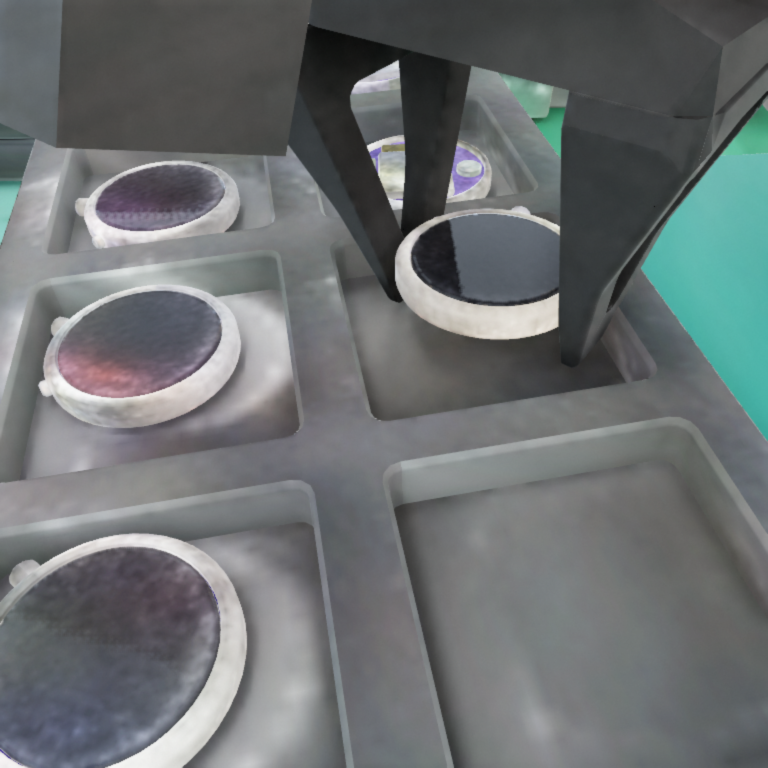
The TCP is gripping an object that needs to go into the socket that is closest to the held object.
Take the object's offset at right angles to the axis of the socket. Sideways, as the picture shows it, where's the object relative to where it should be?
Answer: Too far right

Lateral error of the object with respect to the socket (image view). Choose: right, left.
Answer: Right

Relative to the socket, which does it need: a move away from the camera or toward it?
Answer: toward

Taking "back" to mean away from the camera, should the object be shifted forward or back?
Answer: forward

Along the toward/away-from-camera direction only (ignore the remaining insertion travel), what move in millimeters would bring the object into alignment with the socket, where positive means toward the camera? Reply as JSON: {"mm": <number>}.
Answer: {"mm": 4.9}

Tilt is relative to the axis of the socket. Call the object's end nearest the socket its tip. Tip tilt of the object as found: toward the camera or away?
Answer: As found, the tip is tilted 1.7° toward the camera.

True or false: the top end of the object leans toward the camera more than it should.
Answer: False
